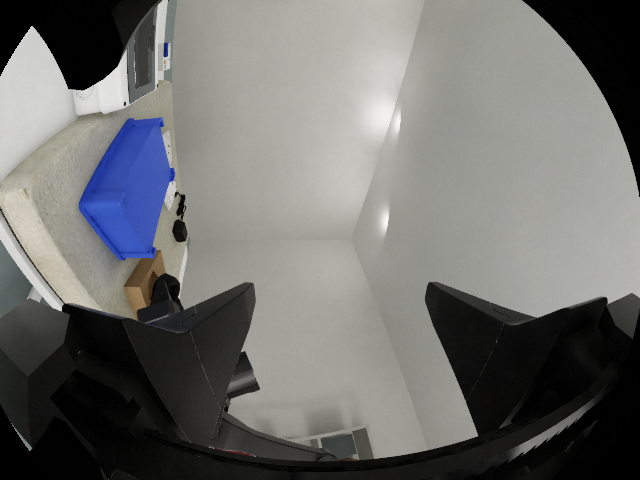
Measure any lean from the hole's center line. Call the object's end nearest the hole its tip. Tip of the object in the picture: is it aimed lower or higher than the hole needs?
higher

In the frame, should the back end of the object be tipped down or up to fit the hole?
up

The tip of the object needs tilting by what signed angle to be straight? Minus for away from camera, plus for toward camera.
+13.0°

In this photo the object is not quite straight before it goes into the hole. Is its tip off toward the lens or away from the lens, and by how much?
Away from the lens, 13.0°
